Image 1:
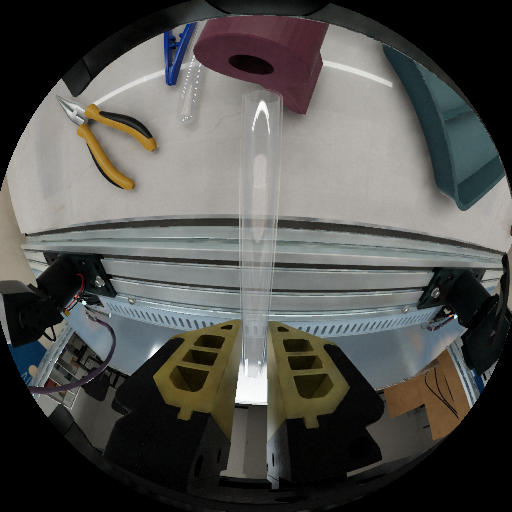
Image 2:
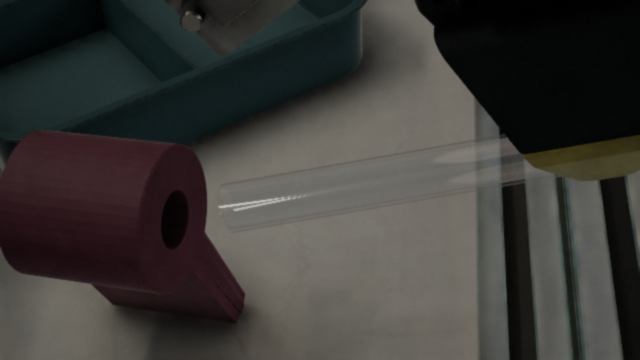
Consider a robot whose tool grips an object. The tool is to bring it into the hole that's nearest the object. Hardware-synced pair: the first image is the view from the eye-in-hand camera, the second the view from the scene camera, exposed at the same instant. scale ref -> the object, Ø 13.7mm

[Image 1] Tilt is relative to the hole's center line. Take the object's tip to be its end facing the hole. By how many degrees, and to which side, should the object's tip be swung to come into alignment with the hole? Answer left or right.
13 degrees, right

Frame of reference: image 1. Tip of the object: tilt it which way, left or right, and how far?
13° to the right

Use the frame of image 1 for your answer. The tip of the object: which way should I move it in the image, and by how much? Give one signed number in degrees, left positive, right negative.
-13°

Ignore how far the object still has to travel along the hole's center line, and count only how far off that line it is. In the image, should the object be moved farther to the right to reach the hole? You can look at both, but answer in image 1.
No

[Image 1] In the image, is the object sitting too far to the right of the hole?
Yes

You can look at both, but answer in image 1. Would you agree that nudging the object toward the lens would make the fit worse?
Yes

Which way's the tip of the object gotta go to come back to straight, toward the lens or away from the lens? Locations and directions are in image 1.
Toward

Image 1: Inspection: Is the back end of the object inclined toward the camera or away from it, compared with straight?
The back end is inclined 11° toward the camera.

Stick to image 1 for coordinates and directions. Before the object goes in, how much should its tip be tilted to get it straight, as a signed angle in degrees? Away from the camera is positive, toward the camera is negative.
-11°
